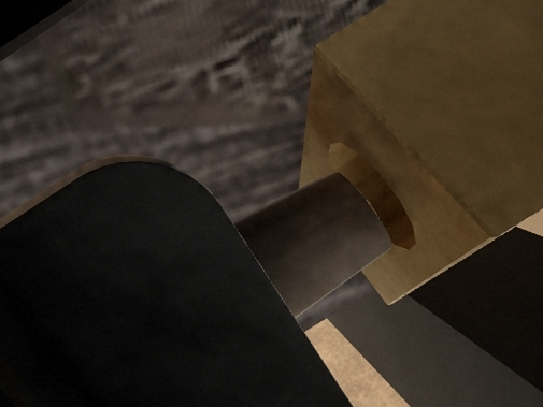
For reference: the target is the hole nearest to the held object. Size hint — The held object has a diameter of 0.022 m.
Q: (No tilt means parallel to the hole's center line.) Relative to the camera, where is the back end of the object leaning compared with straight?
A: Away from the camera
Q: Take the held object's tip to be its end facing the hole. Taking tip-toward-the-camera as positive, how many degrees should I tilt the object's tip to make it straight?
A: -6 degrees
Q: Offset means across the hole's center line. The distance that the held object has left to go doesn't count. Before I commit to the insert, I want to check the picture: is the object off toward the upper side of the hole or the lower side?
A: It's off toward the lower side in the picture.
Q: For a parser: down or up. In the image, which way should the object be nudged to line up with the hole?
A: up
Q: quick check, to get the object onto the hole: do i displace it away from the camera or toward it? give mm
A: away from the camera, 7.5 mm
